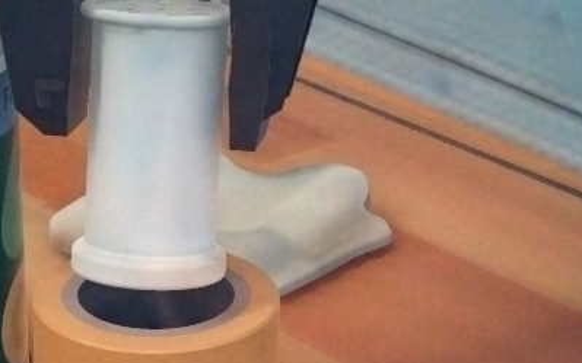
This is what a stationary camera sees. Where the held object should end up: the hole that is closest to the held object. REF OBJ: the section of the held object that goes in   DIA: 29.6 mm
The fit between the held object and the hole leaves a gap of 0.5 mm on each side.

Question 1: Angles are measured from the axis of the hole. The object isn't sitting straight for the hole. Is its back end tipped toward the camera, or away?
Away

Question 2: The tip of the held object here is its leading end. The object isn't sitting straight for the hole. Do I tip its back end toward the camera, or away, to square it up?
Toward

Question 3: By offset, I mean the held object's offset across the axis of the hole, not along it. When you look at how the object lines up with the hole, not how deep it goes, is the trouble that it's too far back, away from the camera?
No

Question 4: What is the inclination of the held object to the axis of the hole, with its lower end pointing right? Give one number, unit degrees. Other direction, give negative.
-3

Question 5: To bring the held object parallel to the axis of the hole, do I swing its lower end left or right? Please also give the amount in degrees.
right, 3°
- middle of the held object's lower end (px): (148, 272)
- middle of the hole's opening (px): (156, 293)
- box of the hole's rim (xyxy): [77, 260, 234, 329]
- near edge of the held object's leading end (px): (149, 291)
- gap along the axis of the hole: 5 mm
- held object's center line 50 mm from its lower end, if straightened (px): (145, 22)
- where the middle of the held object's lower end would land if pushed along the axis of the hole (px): (148, 297)
